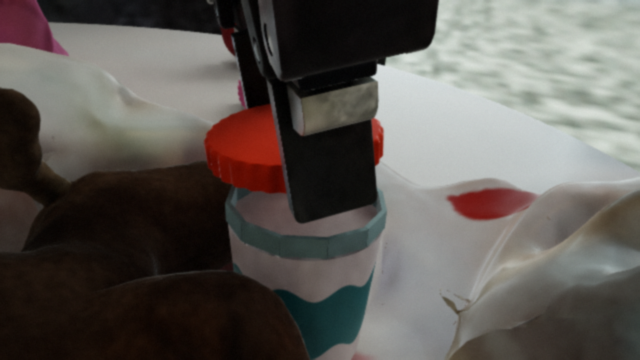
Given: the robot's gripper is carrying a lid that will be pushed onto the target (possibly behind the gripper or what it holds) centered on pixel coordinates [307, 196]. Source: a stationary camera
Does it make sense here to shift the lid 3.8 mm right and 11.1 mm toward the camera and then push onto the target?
No. Tilt the lid's rear end 5.5° right, pivoting on its leading end. Then make that move, and guide it straight on.
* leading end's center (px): x=295, y=152
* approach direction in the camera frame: [-0.05, 0.90, 0.43]
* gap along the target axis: 8.7 mm
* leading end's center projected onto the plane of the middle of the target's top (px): x=294, y=179
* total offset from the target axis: 11.7 mm
